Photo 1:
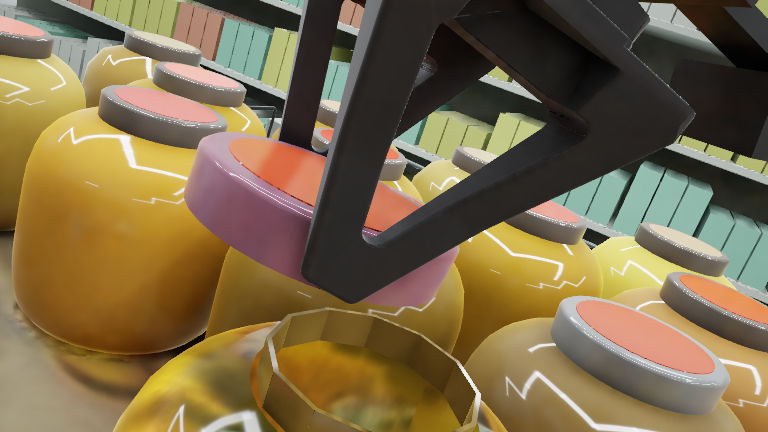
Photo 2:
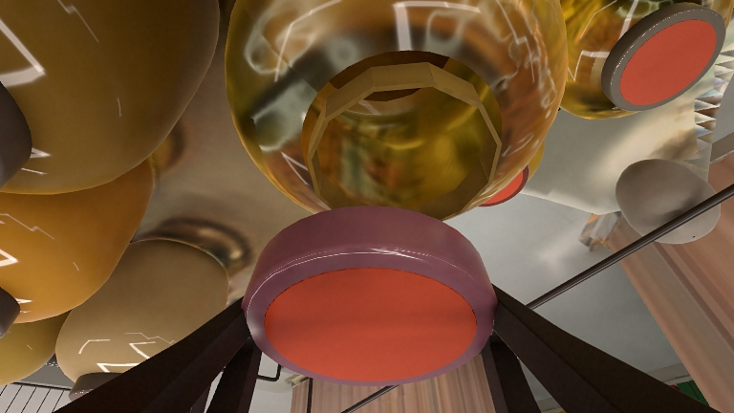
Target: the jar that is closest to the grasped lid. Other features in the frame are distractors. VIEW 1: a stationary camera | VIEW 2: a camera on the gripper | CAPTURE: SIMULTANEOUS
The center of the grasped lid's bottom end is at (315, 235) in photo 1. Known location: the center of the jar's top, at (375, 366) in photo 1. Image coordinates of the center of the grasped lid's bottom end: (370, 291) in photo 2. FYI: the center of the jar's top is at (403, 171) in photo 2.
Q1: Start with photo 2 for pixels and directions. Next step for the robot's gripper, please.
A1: Tilt the grasped lid's tail end 6.5 degrees away from the camera, pivoting on its leading end. Shift the grasped lid 14.0 mm right and 23.4 mm towards the camera. Then guide it straight on.
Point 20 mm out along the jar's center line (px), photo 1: (398, 303)
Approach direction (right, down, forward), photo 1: [-0.31, 0.91, 0.29]
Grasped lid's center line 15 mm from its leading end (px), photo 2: (370, 335)
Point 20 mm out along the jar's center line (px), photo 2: (410, 217)
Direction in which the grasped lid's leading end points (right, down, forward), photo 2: [0.01, -0.64, 0.76]
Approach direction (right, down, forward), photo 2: [-0.03, -0.72, 0.69]
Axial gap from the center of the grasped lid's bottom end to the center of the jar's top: 29.5 mm
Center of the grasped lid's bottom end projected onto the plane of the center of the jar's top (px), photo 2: (367, 222)
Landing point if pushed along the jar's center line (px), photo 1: (286, 328)
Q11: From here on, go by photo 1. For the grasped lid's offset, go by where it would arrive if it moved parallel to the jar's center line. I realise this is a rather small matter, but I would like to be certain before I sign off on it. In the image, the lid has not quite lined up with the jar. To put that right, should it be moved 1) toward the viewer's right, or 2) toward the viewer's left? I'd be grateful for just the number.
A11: 1
